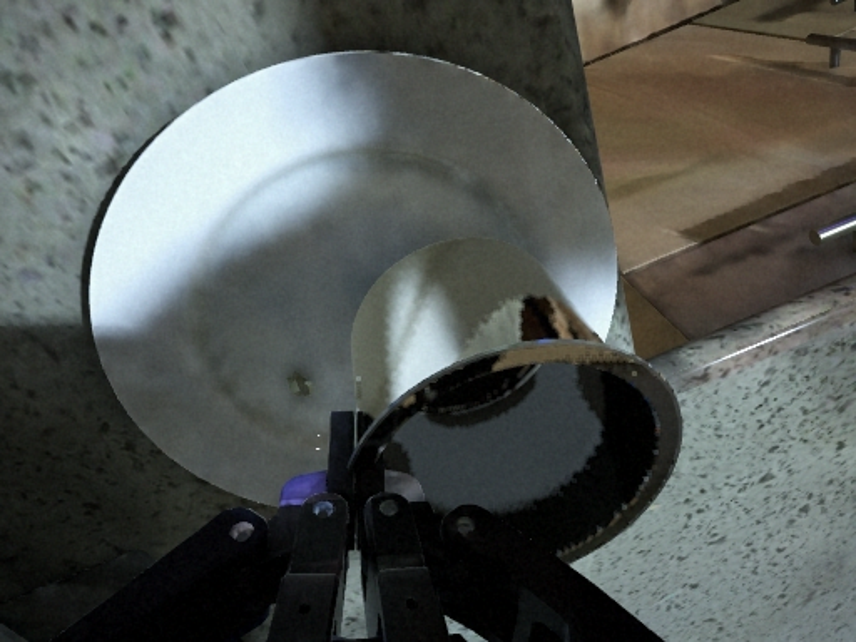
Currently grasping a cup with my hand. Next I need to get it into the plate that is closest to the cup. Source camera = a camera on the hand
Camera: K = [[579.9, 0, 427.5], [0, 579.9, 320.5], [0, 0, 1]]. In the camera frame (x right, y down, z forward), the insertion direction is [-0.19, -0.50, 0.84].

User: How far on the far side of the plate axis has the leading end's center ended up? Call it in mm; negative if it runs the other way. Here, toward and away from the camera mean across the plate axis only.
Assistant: -2.0
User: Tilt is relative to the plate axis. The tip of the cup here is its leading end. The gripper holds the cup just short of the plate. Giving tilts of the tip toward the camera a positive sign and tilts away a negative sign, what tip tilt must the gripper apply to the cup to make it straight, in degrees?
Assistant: -1.6°
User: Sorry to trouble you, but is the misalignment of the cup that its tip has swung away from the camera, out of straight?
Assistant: No
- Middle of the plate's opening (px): [374, 337]
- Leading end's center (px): [455, 330]
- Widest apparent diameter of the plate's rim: 499 px
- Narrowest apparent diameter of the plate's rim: 429 px
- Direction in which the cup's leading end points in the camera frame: [-0.19, -0.53, 0.83]
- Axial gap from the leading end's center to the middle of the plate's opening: 17.2 mm
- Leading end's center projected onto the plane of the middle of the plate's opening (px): [446, 310]
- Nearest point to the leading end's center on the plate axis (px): [379, 360]
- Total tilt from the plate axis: 1.6 deg
